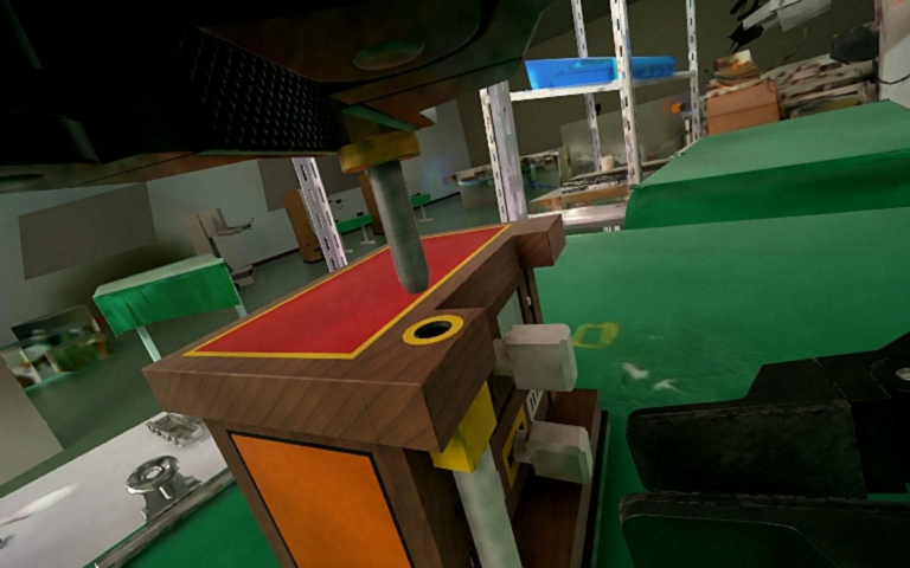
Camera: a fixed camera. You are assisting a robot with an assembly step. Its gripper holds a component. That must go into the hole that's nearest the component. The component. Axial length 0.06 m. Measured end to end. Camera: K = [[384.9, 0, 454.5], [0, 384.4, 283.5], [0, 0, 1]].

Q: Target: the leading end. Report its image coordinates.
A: [418, 291]

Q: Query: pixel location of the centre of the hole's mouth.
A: [432, 329]

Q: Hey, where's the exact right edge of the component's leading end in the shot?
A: [430, 287]

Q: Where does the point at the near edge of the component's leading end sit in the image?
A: [419, 294]

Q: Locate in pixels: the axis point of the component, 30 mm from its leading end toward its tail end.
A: [373, 128]

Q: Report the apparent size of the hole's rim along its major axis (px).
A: 35 px

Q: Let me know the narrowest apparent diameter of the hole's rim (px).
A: 14 px

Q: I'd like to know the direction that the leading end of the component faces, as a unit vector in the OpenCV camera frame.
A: [0.23, 0.93, 0.28]

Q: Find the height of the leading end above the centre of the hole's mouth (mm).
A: 9.8 mm

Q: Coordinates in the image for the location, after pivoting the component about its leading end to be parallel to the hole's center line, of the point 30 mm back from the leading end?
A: [371, 128]

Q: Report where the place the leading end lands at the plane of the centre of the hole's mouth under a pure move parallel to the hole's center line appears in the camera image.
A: [431, 335]

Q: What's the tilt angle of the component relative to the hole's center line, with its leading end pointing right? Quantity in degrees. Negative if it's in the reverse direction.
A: -0.5

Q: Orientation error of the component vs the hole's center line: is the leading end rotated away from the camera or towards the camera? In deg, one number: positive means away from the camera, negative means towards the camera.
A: -0.9

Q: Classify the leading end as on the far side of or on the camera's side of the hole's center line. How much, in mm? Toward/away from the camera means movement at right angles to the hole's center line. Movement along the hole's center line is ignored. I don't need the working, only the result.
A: camera's side, 3.2 mm

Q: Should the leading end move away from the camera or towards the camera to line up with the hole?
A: away

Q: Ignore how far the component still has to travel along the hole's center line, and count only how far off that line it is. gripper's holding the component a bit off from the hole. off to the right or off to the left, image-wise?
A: to the left

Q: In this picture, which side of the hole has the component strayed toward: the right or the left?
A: It has strayed toward the left.
